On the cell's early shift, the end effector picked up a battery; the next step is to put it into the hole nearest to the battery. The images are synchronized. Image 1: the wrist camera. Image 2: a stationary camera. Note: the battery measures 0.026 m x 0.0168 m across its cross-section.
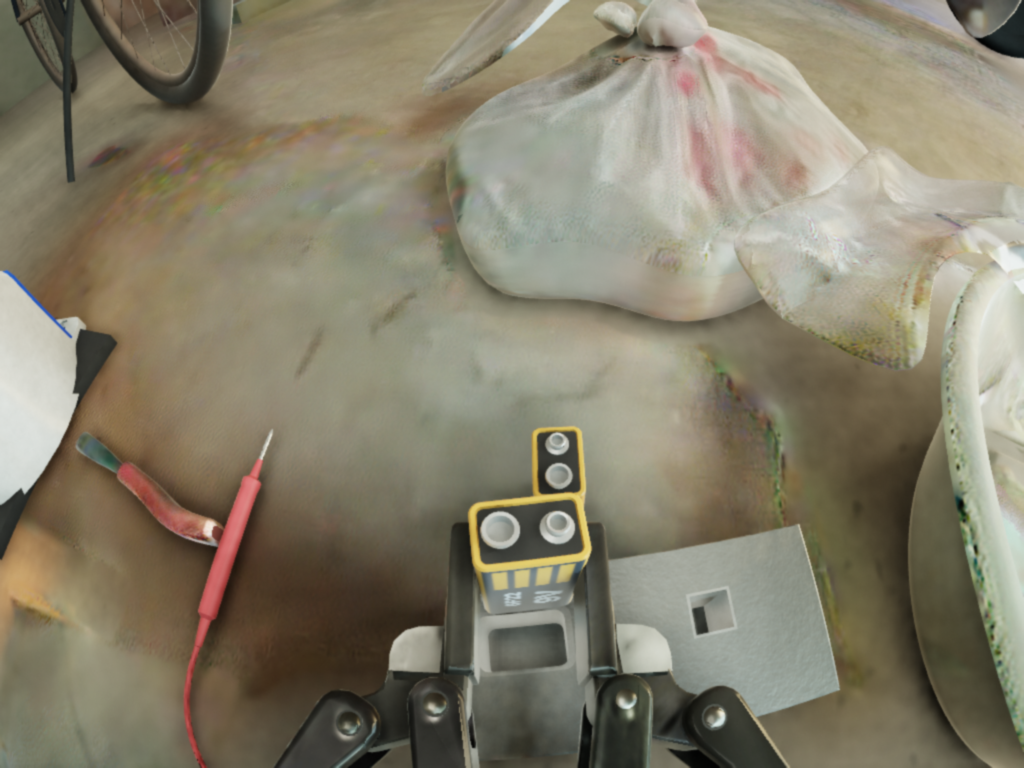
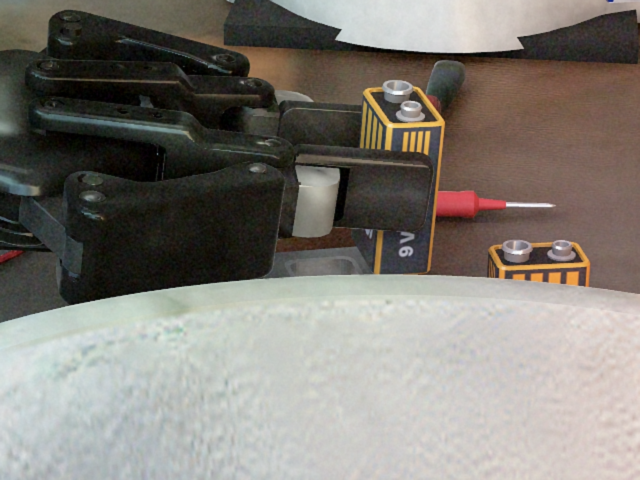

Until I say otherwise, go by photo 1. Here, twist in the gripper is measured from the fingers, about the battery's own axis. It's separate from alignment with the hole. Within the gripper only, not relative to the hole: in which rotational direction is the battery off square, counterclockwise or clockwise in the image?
Counterclockwise
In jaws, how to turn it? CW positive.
+7°
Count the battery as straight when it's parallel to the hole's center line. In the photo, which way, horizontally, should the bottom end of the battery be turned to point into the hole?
Right
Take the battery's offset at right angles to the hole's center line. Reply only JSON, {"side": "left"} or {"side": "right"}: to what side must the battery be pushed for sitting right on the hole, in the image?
{"side": "left"}
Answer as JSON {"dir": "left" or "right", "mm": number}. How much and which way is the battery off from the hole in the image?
{"dir": "right", "mm": 1.7}
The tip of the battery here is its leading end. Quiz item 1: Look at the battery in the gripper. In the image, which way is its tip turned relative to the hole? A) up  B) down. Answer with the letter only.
B
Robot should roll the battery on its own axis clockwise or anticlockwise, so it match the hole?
clockwise
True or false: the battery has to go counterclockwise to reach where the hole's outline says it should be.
False.
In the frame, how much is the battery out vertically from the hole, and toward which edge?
16.5 mm, toward the top edge
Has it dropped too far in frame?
No
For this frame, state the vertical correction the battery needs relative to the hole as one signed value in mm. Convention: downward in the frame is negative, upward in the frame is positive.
-16.5 mm
